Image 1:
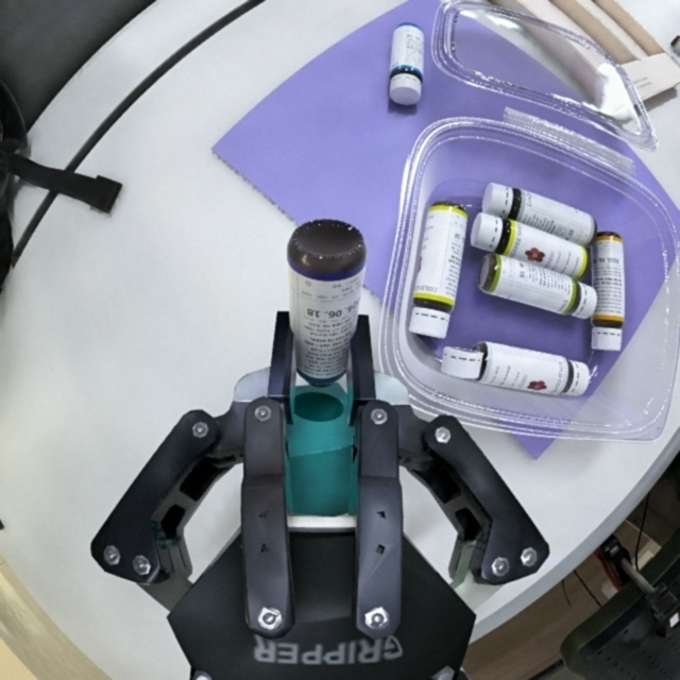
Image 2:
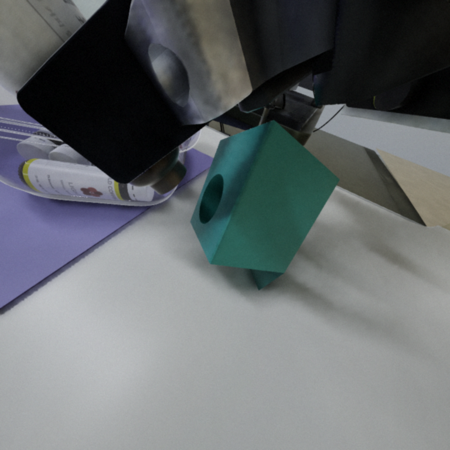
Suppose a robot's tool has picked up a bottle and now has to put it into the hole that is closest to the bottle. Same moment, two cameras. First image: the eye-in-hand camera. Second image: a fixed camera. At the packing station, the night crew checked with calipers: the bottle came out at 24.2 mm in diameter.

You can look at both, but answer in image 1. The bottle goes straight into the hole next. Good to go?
Not yet. Tilt the bottle's tail end 29 degrees further from the camera, pivoting on its leading end. Move the bottle 2 mm further from the camera. Then guide it straight in.
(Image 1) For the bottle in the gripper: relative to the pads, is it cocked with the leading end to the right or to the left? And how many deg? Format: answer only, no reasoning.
0 degrees
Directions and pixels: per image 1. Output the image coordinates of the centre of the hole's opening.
x=316, y=406
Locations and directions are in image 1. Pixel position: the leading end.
x=320, y=372
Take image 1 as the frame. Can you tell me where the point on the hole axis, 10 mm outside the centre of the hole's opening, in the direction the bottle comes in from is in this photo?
x=318, y=387
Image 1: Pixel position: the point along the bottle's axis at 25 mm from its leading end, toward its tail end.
x=322, y=335
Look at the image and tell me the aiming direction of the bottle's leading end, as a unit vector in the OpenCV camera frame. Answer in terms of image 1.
[-0.07, 0.63, 0.77]
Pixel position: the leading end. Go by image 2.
x=171, y=180
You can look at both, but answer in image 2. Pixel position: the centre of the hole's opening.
x=209, y=199
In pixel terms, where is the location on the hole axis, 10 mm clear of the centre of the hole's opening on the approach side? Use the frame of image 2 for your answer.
x=190, y=191
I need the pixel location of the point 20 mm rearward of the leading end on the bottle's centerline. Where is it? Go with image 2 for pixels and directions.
x=126, y=134
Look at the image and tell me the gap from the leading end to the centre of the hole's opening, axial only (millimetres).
19
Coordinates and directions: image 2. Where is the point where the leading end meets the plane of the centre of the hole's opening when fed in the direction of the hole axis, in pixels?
x=211, y=195
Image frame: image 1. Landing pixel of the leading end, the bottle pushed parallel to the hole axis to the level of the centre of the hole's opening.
x=317, y=408
